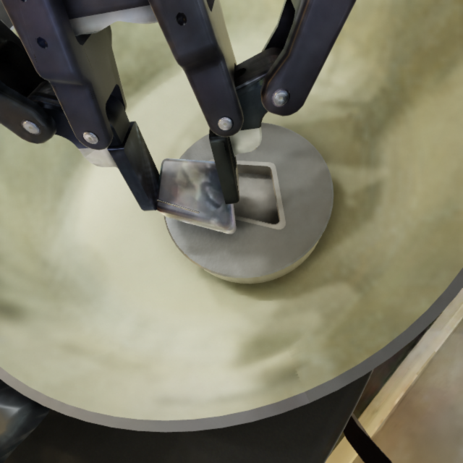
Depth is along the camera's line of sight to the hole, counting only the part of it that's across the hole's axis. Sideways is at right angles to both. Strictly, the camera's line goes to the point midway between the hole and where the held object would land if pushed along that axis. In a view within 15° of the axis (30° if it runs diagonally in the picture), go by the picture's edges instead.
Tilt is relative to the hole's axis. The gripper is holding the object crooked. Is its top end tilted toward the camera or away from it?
toward

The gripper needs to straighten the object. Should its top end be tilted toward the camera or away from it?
away

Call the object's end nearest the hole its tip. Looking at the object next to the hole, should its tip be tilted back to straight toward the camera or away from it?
Its tip should be tilted back toward the camera.

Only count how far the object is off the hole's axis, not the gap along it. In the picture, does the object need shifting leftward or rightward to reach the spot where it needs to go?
It needs shifting rightward.

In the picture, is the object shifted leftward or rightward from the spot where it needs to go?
It's shifted leftward.
